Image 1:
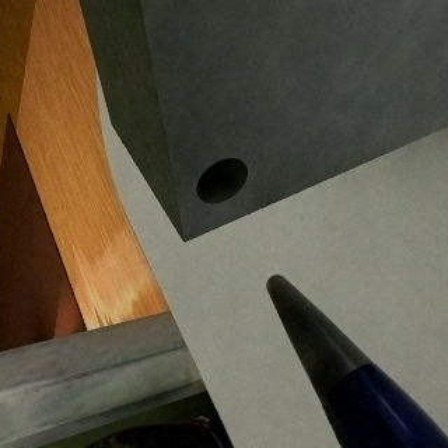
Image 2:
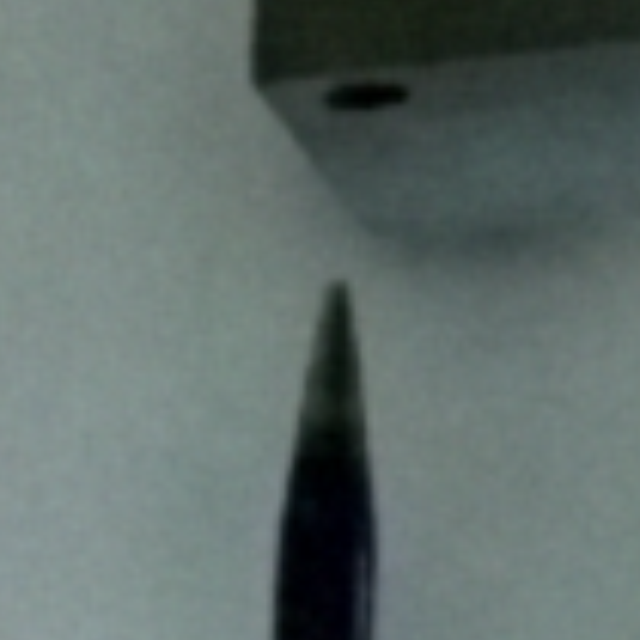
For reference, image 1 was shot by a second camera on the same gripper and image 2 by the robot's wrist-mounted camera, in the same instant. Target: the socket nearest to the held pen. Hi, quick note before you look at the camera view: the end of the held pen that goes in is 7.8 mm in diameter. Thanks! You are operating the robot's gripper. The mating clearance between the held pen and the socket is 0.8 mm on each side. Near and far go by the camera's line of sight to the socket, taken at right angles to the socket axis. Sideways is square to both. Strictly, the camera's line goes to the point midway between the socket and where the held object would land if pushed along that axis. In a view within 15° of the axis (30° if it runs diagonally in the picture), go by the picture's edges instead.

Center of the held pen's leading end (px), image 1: (273, 280)
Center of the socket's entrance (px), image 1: (222, 181)
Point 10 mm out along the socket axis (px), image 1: (252, 220)
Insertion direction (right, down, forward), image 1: [-0.51, -0.59, 0.62]
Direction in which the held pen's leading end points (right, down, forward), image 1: [-0.52, -0.59, 0.62]
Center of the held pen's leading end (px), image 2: (337, 283)
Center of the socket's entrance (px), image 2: (365, 96)
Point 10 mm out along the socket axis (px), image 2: (361, 191)
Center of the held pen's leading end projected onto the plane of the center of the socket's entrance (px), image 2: (344, 92)
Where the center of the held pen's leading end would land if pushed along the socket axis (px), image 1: (212, 194)

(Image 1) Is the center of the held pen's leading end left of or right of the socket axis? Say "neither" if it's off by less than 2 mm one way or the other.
Left

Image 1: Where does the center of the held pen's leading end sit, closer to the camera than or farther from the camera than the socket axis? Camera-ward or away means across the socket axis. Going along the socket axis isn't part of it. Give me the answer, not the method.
Farther

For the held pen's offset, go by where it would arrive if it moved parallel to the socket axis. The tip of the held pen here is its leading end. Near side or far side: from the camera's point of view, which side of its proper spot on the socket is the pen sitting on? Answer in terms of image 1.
Far side

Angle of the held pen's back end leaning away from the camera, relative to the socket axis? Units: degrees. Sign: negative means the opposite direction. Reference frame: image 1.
+1
